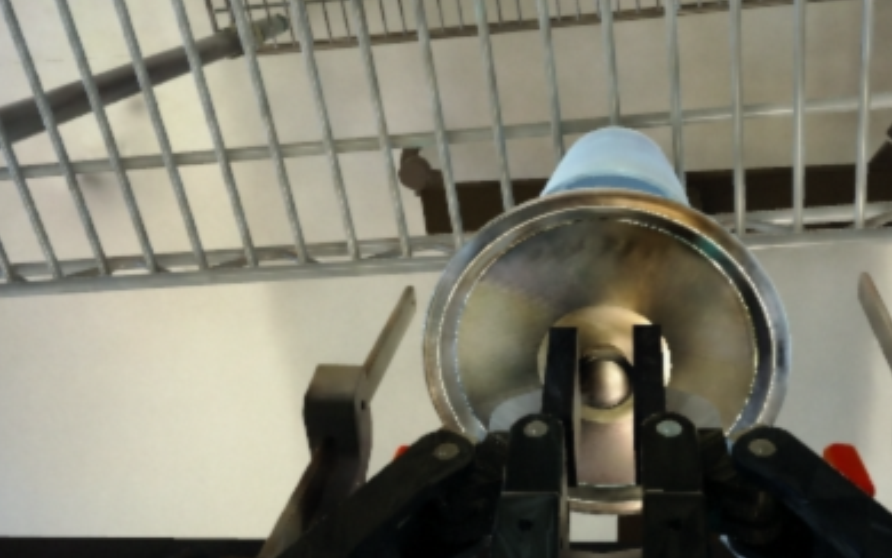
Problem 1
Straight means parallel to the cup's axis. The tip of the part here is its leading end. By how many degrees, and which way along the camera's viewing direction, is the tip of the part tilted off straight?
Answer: 4° away from the camera
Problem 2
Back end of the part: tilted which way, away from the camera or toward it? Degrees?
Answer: Toward the camera, 4°
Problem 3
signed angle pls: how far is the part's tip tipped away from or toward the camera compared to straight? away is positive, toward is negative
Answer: +4°
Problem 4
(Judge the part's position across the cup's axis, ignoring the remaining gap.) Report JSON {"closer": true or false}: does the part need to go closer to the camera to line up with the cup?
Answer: {"closer": true}
